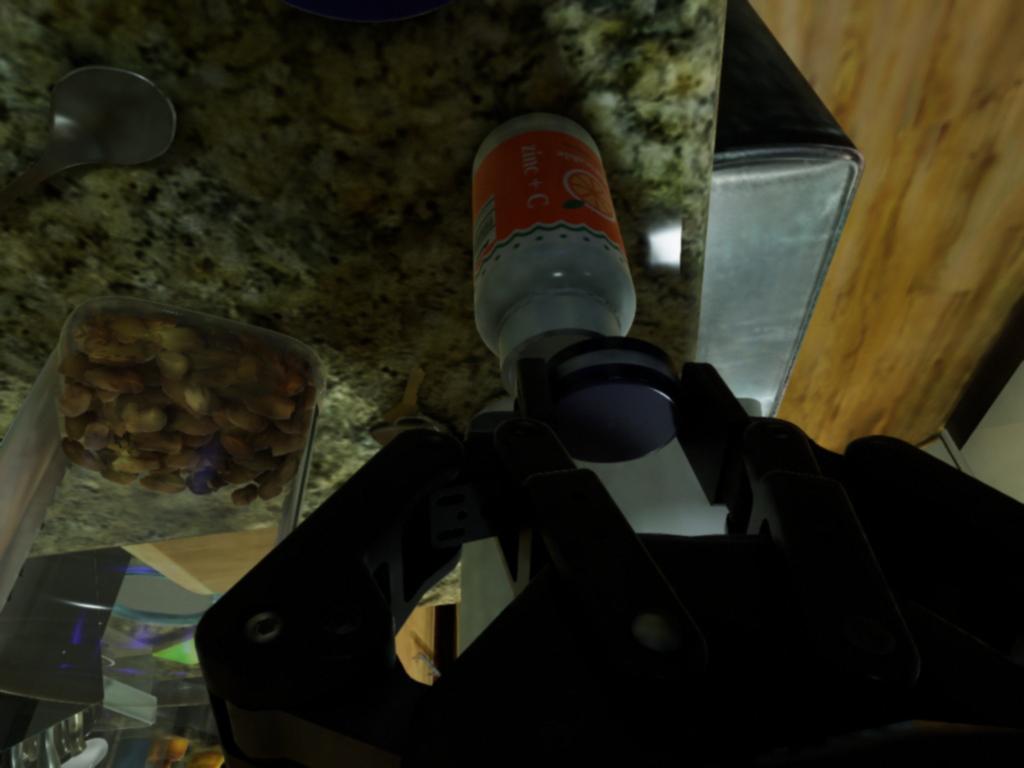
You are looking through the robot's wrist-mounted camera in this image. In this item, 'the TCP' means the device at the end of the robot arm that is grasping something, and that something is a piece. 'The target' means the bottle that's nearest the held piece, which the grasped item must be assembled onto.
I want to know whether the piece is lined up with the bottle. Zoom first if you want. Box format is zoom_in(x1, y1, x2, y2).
zoom_in(390, 160, 790, 560)
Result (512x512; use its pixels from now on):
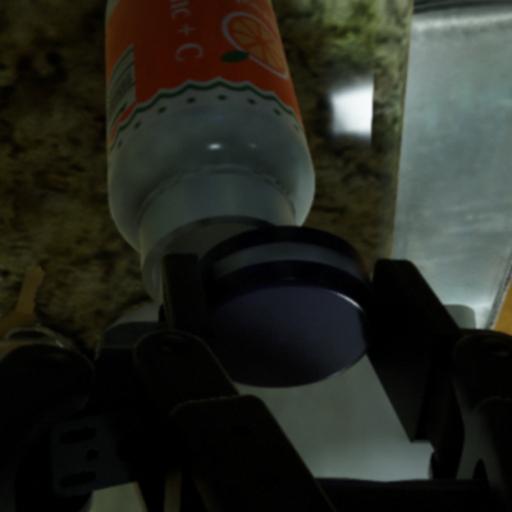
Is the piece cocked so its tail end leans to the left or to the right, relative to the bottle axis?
Left
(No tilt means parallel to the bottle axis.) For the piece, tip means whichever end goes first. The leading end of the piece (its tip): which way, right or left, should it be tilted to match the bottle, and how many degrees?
Left, 4°
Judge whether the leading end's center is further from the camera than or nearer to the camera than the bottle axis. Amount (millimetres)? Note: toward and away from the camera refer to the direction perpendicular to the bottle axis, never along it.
2.2 mm further
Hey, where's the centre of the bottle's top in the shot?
[221, 271]
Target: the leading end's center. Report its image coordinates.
[277, 286]
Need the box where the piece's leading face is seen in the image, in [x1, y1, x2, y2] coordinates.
[186, 223, 368, 339]
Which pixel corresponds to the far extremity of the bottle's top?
[231, 319]
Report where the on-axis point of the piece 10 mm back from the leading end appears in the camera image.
[280, 322]
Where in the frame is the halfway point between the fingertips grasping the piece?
[280, 294]
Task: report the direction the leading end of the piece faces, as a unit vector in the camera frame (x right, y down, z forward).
[0.01, -0.77, 0.64]
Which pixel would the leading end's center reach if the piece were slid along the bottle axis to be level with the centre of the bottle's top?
[273, 269]
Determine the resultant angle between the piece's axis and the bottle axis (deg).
4
